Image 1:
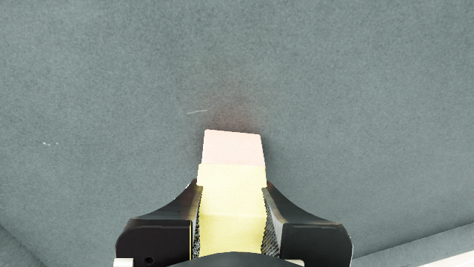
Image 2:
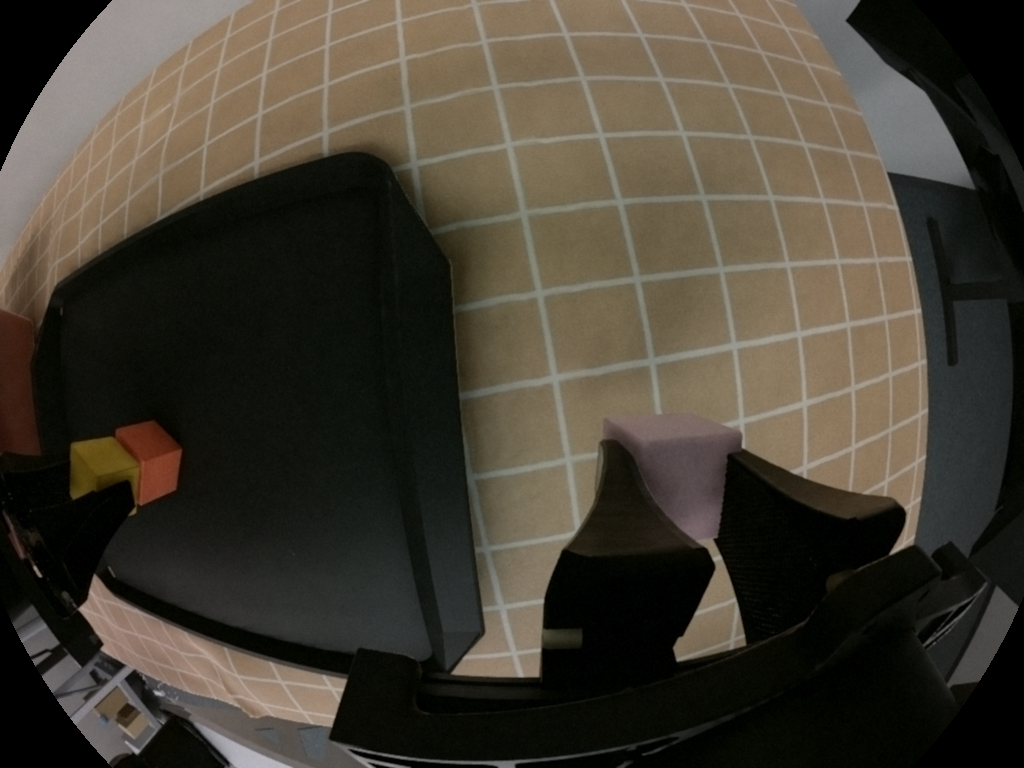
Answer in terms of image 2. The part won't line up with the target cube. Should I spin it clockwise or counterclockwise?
Spin it 4° clockwise.
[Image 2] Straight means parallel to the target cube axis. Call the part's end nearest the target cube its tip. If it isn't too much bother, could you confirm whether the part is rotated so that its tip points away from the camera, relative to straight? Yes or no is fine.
Yes
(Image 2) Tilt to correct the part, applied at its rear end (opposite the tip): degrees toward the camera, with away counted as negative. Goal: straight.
-4°
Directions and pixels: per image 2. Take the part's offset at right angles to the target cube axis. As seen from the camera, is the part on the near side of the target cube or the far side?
far
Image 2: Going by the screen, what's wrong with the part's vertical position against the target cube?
It's low
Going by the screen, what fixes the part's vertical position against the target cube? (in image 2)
Bring it higher
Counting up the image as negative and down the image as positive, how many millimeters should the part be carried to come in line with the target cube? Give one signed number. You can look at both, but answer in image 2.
-3 mm
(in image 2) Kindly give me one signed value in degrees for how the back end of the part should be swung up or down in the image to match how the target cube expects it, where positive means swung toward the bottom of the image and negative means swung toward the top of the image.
+4°
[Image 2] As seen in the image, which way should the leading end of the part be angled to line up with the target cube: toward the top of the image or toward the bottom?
top
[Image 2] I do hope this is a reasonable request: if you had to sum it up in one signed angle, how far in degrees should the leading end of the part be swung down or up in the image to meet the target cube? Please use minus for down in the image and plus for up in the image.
+4°
